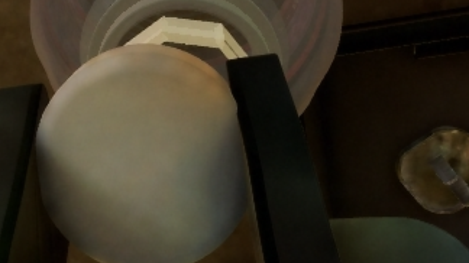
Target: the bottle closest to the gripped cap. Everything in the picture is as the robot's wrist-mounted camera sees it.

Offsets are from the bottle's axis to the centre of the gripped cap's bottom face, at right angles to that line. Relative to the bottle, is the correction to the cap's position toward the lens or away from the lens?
Toward the lens

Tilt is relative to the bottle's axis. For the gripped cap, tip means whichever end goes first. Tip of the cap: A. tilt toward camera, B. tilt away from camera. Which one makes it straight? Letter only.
A

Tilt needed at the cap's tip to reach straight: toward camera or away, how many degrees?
Toward, 15°

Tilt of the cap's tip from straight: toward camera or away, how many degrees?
Away, 15°

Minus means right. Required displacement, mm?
-5 mm

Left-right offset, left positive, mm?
5 mm
